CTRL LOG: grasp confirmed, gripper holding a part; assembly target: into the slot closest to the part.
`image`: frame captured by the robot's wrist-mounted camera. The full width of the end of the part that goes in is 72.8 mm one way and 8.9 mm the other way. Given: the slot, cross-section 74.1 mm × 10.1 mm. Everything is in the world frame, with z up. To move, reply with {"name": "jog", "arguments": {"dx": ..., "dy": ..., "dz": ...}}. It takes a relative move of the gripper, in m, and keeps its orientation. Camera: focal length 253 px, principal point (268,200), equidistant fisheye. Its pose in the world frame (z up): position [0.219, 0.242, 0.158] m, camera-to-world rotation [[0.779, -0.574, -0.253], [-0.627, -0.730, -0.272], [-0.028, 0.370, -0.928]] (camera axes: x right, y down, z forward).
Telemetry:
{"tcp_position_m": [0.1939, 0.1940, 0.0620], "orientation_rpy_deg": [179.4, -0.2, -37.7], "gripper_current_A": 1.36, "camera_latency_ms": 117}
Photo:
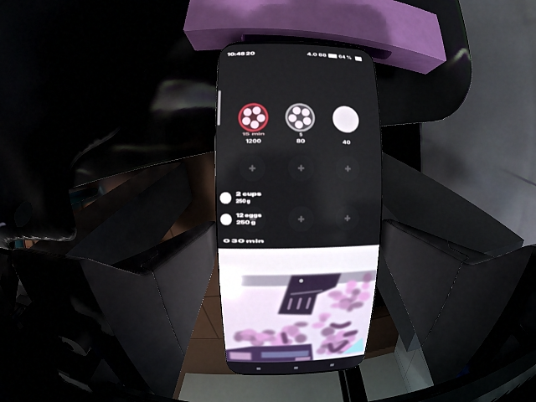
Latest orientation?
[179.4, -0.2, -37.7]

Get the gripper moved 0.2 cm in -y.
{"name": "jog", "arguments": {"dx": 0.0000, "dy": -0.0020, "dz": 0.0000}}
